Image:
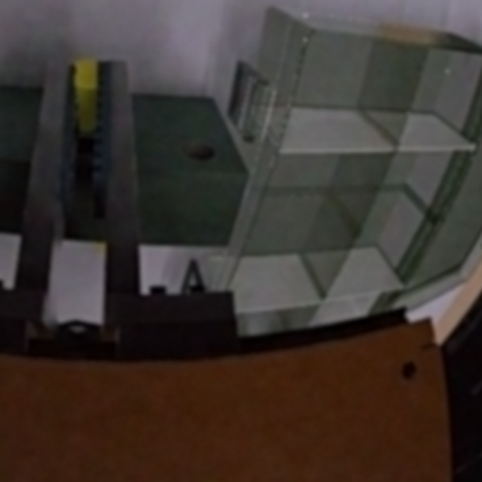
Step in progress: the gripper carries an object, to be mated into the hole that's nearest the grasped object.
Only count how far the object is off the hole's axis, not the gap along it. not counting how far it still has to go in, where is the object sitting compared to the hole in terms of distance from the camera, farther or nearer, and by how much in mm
farther, 3.9 mm
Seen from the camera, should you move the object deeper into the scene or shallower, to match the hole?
Shallower
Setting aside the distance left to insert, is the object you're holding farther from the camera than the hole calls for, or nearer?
Farther
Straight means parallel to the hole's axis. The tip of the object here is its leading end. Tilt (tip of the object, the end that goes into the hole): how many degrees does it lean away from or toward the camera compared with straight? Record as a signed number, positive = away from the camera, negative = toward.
24°
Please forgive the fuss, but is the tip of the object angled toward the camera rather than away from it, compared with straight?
No
